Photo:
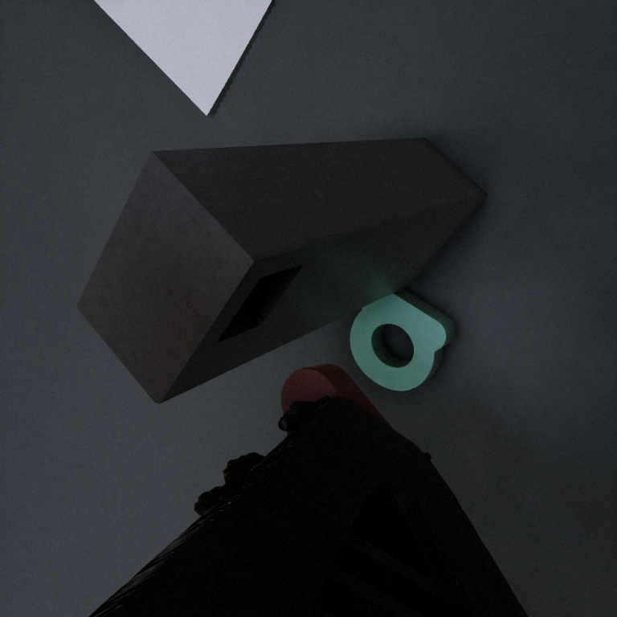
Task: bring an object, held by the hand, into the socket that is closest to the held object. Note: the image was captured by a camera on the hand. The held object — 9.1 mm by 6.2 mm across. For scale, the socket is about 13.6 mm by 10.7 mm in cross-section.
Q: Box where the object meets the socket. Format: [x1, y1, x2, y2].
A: [190, 250, 390, 450]
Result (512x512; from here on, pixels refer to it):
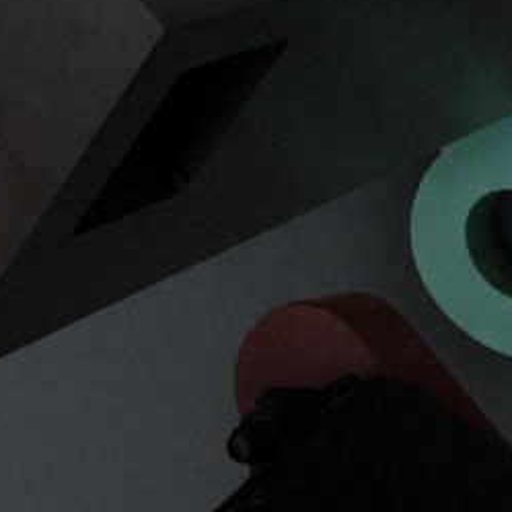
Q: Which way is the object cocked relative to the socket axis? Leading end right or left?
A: Right
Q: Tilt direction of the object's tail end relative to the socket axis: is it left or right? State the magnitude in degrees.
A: 4 deg left
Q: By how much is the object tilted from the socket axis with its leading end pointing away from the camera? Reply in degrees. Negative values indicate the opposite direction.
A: 6
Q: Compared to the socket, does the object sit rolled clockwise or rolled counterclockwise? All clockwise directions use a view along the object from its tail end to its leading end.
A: Clockwise
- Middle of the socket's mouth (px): (181, 136)
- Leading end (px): (282, 317)
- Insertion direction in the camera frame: [-0.67, -0.70, 0.25]
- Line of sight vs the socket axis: 73 deg
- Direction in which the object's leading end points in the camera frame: [-0.60, -0.72, 0.35]
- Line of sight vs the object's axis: 73 deg
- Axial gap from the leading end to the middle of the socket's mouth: 11.5 mm
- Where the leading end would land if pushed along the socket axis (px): (147, 167)
